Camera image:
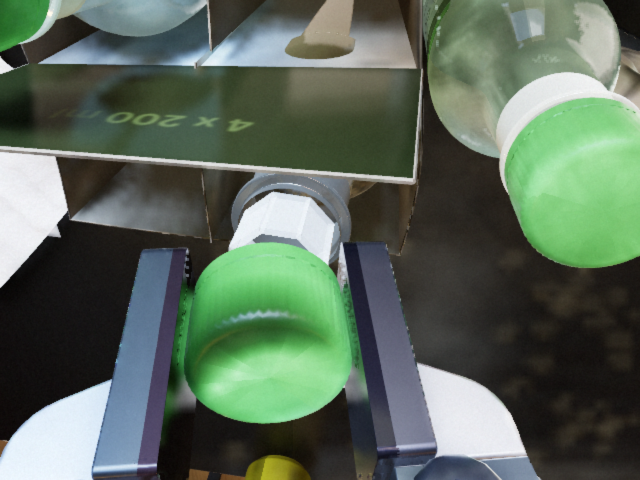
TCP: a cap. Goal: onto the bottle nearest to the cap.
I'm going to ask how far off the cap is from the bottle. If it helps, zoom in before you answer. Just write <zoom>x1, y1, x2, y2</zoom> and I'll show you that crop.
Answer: <zoom>190, 200, 460, 470</zoom>
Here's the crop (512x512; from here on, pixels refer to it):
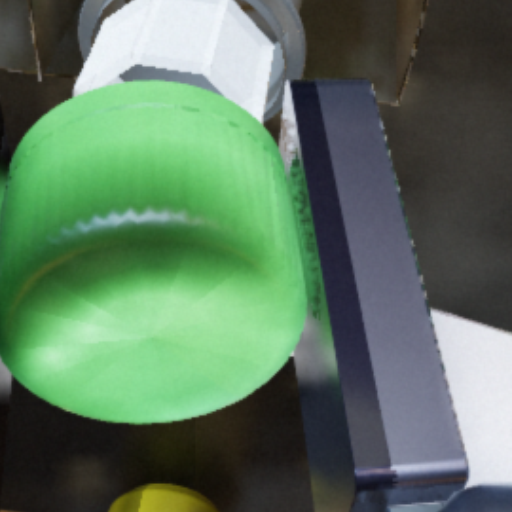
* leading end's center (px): [148, 190]
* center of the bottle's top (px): [165, 134]
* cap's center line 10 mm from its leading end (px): [149, 270]
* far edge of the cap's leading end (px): [121, 284]
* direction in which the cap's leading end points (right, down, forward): [-0.09, -0.58, 0.81]
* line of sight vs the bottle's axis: 40.9°
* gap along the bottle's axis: 0.0102 m
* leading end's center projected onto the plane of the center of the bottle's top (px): [169, 122]

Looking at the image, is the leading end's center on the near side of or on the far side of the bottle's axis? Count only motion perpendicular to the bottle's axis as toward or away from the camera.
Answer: near side

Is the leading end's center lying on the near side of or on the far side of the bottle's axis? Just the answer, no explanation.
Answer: near side

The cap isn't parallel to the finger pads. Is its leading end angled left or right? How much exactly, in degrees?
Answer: 0.1° right
